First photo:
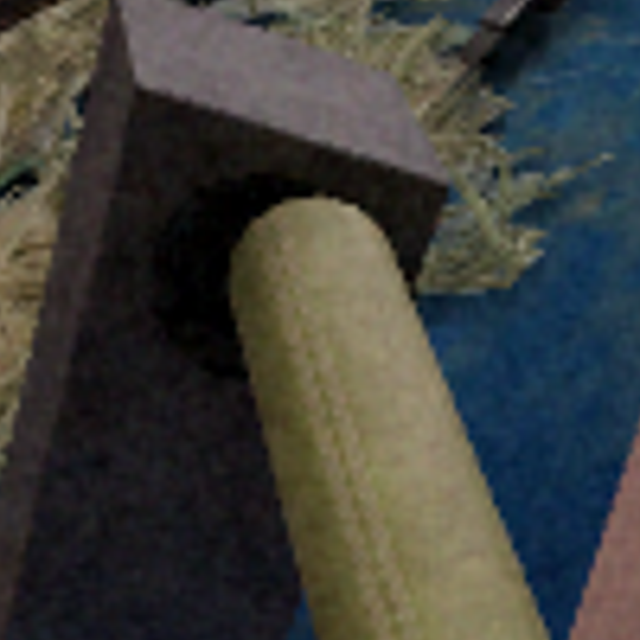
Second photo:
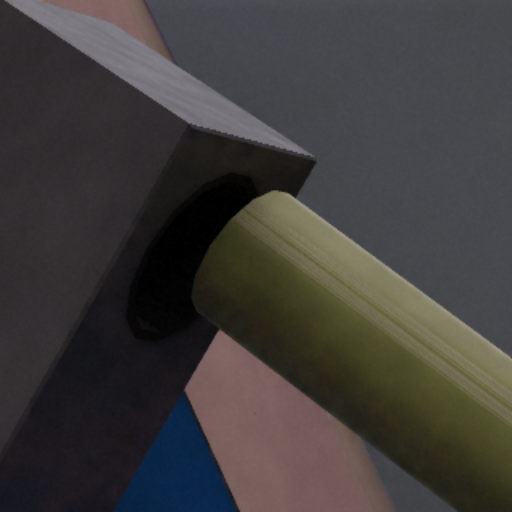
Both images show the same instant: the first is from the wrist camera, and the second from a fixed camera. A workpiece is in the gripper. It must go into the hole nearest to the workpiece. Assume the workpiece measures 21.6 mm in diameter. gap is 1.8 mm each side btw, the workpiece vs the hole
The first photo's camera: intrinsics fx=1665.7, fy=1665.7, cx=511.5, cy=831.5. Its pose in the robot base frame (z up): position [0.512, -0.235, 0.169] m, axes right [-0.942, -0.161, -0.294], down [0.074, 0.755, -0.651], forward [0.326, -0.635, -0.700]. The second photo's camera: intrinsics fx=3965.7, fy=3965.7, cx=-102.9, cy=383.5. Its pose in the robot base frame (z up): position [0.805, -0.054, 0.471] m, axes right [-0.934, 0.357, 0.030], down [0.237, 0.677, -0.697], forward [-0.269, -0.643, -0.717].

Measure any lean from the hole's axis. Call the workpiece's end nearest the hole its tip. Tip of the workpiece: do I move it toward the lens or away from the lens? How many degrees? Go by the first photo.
Away from the lens, 3°
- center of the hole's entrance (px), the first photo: [261, 282]
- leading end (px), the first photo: [312, 279]
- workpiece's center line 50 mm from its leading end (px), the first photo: [385, 501]
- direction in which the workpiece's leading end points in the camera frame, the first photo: [-0.24, -0.70, 0.68]
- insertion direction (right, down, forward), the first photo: [-0.23, -0.66, 0.71]
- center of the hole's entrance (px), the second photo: [193, 257]
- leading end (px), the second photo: [242, 252]
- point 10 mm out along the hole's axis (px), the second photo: [244, 293]
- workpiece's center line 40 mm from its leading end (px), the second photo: [451, 409]
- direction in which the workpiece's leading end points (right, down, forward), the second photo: [-0.69, -0.57, 0.45]
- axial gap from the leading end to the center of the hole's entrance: 0.39 cm
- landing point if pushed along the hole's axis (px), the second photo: [222, 239]
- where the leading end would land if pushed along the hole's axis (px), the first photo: [308, 266]
